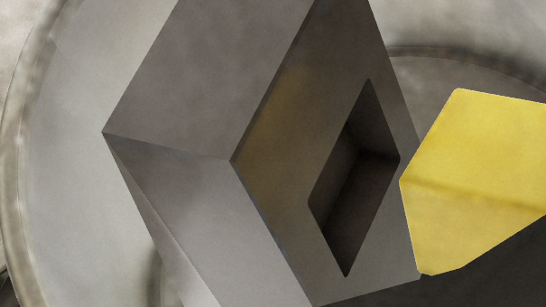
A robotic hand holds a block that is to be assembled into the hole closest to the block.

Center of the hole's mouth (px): [357, 179]
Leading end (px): [435, 179]
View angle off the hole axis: 66 degrees
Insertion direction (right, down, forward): [-0.84, -0.19, 0.50]
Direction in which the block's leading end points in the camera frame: [-0.83, -0.19, 0.52]
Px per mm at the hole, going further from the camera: 1.9
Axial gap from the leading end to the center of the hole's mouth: 19.8 mm
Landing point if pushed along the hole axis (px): [347, 160]
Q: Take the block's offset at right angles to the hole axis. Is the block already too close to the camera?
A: Yes
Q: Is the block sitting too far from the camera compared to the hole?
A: No
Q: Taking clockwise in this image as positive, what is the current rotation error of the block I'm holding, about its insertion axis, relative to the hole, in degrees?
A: +11°
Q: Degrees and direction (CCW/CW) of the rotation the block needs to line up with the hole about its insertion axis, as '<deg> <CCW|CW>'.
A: 11 CCW
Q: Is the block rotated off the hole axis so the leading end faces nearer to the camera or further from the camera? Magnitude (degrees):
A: Further, 1 degree
